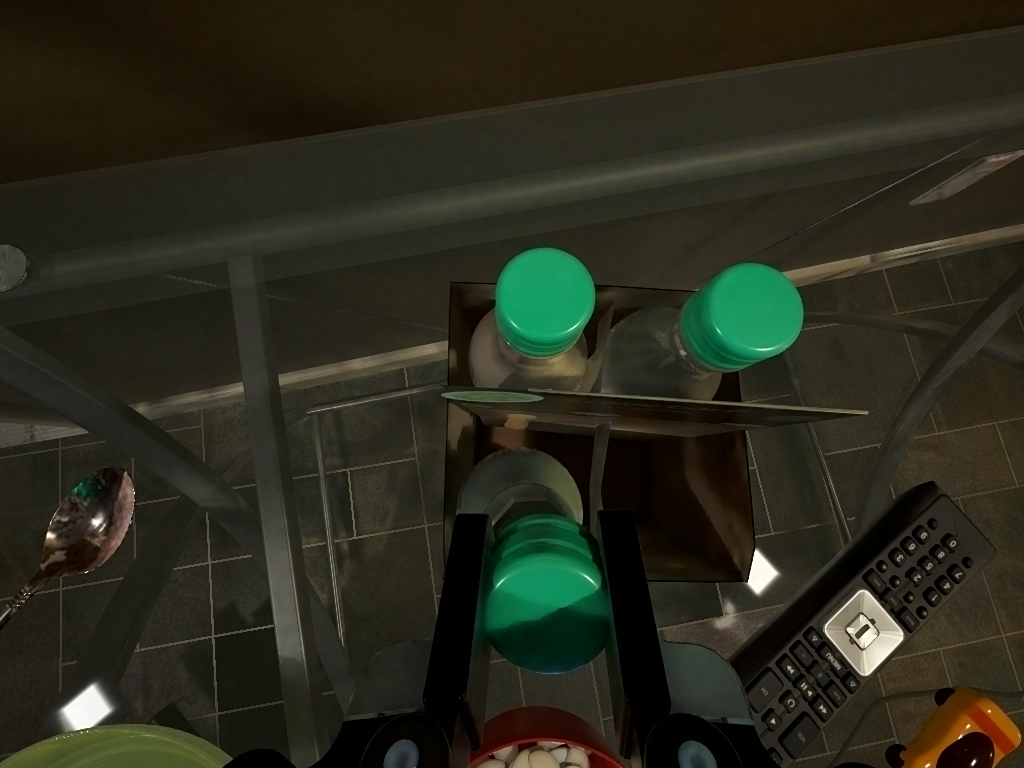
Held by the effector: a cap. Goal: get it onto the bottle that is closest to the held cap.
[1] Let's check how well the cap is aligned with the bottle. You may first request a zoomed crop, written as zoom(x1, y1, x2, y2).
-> zoom(450, 480, 640, 670)
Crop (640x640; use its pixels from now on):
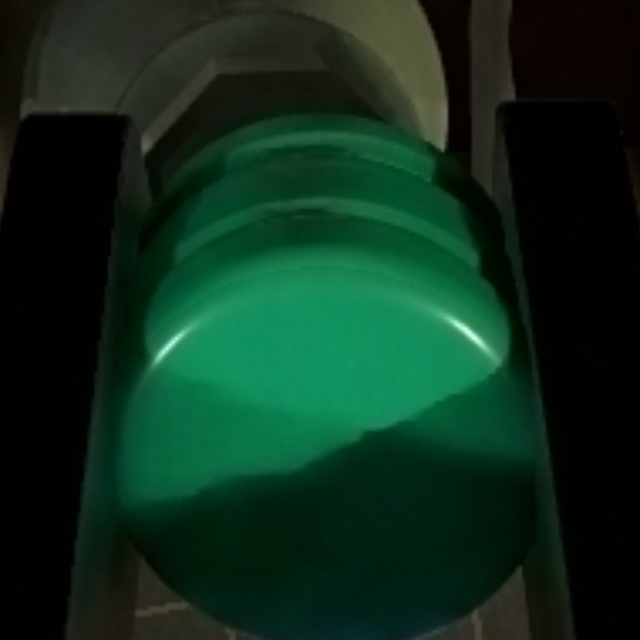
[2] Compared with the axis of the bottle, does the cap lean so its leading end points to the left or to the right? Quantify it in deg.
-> right, 5°
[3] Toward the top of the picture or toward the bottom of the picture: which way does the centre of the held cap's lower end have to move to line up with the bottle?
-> up
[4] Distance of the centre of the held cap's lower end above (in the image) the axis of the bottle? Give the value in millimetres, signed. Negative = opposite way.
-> -4
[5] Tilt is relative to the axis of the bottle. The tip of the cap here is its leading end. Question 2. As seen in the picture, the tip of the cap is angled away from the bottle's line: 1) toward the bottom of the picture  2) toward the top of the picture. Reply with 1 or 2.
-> 2
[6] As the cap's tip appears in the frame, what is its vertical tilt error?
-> Tip tilted up
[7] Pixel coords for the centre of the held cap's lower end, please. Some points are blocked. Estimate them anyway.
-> (324, 289)
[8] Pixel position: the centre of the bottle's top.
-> (280, 214)
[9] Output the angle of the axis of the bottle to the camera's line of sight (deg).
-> 11°
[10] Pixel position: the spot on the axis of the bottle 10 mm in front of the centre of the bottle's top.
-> (292, 244)
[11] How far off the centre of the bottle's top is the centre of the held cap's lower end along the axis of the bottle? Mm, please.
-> Hard to tell when looking along the axis: roughly 0 to 8 mm. A side view would settle it.
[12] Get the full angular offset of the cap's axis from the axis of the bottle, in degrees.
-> 22°
